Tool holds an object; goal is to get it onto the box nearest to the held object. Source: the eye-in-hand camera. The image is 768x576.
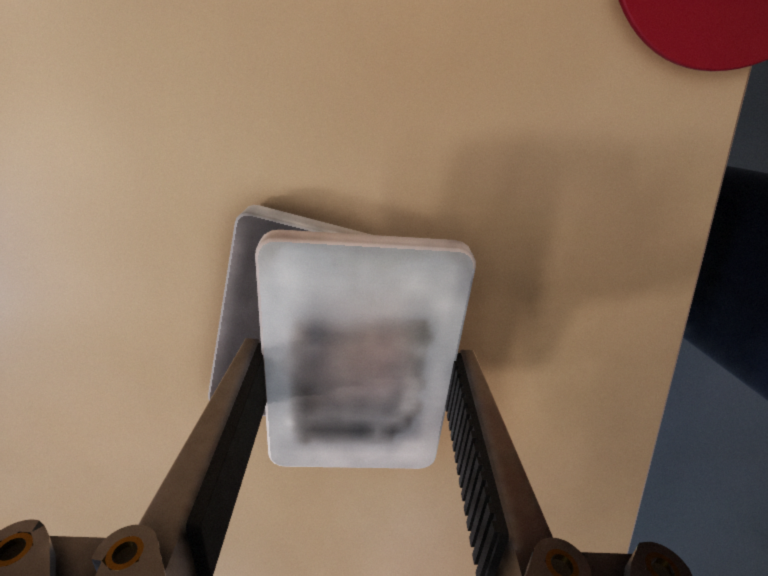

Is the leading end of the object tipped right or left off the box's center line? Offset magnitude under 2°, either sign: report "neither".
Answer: neither
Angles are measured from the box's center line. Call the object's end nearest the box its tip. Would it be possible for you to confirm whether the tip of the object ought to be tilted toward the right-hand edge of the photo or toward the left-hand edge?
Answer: It ought to be tilted toward the right-hand edge.
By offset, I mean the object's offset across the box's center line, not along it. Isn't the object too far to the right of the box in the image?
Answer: Yes
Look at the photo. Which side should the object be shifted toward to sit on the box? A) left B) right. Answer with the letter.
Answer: A
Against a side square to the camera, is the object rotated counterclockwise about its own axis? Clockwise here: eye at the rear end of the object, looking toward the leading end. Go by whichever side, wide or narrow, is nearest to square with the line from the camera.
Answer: No
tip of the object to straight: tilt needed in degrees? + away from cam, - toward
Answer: +6°
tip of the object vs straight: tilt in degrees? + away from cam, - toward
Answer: -6°
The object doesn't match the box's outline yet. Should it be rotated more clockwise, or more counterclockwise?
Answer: It should be rotated more clockwise.
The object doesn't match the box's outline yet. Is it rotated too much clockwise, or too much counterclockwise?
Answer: It's rotated too much counterclockwise.
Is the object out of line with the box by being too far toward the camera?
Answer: Yes
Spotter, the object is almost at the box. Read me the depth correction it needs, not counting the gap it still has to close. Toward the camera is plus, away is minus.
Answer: -8.3 mm
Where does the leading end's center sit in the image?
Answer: (359, 357)
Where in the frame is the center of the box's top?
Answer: (297, 334)
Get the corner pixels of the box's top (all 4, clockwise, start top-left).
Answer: (235, 207), (403, 251), (346, 433), (204, 406)
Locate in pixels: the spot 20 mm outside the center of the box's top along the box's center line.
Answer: (289, 361)
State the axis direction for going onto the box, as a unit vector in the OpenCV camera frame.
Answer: [-0.04, -0.40, 0.92]
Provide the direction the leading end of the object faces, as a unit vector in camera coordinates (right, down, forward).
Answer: [-0.05, -0.50, 0.87]
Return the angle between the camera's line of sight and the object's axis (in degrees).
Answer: 39°
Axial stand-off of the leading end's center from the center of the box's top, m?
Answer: 0.0243 m
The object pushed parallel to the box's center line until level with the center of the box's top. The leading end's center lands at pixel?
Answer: (360, 324)
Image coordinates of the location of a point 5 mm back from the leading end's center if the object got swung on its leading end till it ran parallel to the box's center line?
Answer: (359, 365)
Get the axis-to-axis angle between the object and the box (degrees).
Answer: 7°
